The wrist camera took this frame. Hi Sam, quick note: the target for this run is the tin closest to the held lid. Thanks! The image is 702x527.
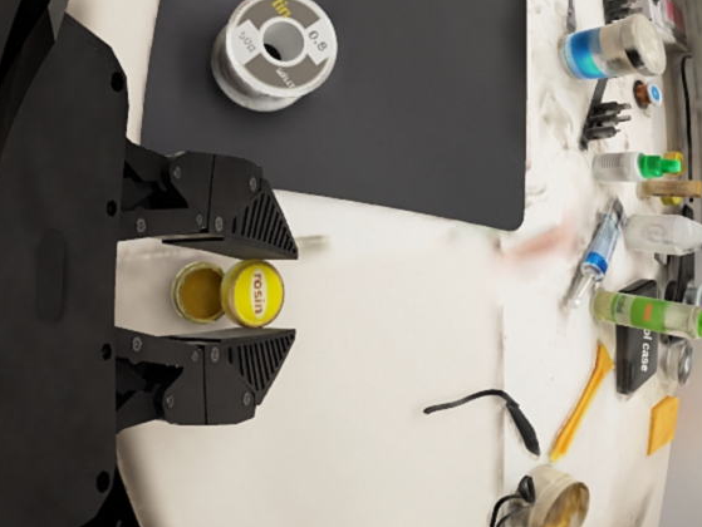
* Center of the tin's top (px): (205,294)
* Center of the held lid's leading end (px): (248,293)
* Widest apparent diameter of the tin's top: 58 px
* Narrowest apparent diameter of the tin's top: 53 px
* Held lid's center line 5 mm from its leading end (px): (254,293)
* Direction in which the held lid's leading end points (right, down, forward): [-0.83, -0.07, 0.56]
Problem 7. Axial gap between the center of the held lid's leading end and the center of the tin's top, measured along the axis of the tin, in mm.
Can't tell exactly from nearly end-on: about 14 to 39 mm. A look from the side would help.
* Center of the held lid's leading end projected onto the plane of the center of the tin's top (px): (237,290)
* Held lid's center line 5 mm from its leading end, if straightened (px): (252,294)
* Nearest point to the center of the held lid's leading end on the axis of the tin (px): (215,297)
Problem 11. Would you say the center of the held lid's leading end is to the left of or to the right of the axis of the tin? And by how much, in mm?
16 mm right
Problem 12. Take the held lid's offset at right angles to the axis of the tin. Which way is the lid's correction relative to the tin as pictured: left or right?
Left
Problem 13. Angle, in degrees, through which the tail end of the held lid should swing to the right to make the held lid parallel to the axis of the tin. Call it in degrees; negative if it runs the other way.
-15
